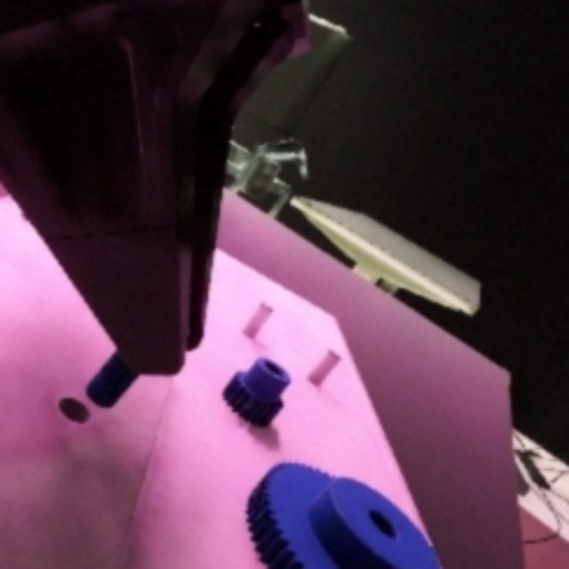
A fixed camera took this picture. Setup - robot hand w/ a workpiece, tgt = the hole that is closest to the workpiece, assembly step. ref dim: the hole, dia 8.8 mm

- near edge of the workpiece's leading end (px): (94, 404)

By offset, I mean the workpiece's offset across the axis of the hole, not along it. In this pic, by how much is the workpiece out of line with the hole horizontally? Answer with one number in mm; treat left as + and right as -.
-3.4 mm

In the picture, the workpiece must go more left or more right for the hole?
More left

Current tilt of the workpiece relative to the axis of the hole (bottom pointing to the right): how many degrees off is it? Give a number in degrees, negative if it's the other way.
-7

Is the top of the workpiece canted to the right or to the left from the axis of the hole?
right
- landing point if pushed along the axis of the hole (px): (82, 423)
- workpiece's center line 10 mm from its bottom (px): (122, 369)
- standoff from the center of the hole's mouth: 9.3 mm
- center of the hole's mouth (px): (75, 410)
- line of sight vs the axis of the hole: 56 deg
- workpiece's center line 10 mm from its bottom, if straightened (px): (118, 365)
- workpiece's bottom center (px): (99, 396)
